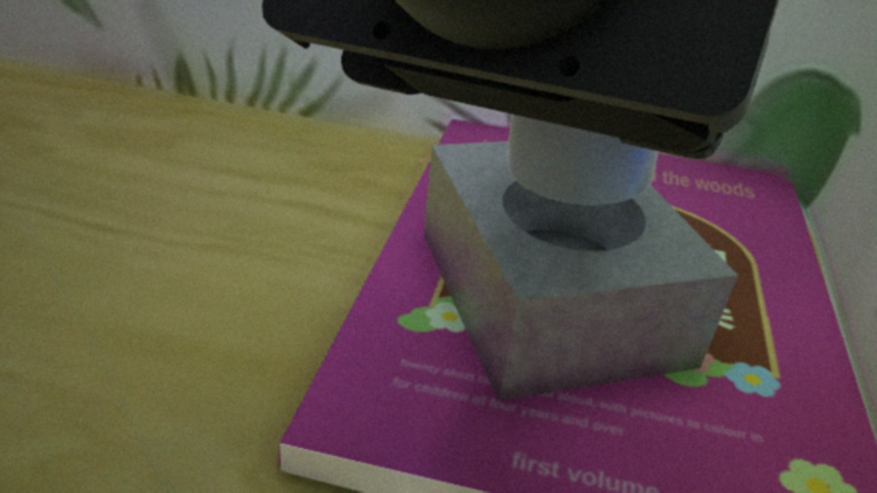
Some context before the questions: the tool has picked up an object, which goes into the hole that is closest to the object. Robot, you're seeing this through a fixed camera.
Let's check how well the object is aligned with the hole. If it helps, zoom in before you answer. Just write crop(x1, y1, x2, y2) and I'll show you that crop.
crop(450, 30, 740, 320)
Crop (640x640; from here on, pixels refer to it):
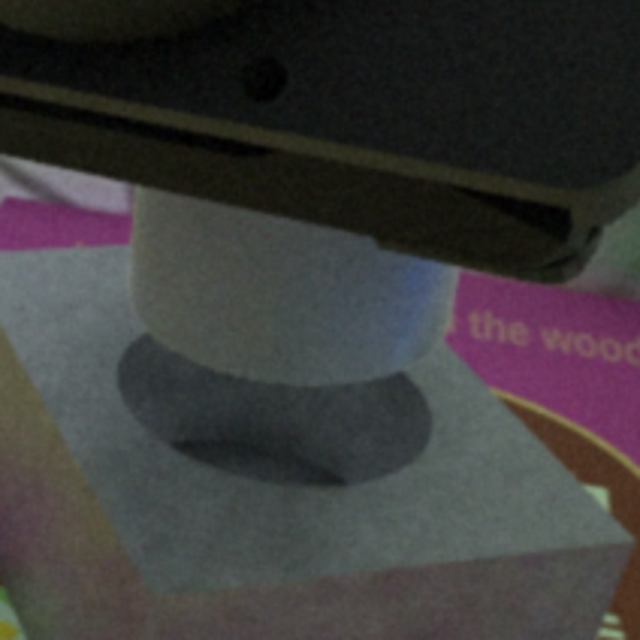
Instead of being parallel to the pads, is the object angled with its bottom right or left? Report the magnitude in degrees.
0 deg
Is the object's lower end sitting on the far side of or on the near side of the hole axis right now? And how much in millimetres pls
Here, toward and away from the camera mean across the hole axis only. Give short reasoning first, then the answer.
Bottom at (285, 305), hole at (273, 393)
Gap along the axis ≈ 13.9 mm
Pushed straight in, it lands at (267, 382)
Its miss has a component of 9.7 px to the far side
Scale that way ≈ 3.25 px/mm
Offset = 9.7 / 3.25 = 3.0 mm
Answer: Far side, 3.0 mm
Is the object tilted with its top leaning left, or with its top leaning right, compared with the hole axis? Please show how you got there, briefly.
Bottom at (285, 305)
10 mm back along its center line: (293, 246)
If it were straight, that would be at (298, 246)
The difference has a component of 5.0 px left
At about 6.8 px/mm, that's 5.0 / 6.8 = 0.7 mm
Its top leans asin(0.7 / 10) = 4° that way, so its bottom points right
Answer: Left
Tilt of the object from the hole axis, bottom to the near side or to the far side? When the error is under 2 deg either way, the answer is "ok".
ok
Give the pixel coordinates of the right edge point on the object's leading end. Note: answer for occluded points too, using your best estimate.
(448, 327)
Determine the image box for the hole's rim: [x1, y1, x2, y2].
[117, 314, 432, 486]
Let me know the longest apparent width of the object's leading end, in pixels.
322 px
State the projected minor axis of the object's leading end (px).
154 px
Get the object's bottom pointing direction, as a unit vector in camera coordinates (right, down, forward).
[-0.01, 0.81, 0.58]
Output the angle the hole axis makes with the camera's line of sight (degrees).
59 deg
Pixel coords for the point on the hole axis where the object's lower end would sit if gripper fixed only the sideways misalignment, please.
(291, 316)
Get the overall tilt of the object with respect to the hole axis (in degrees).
4 deg
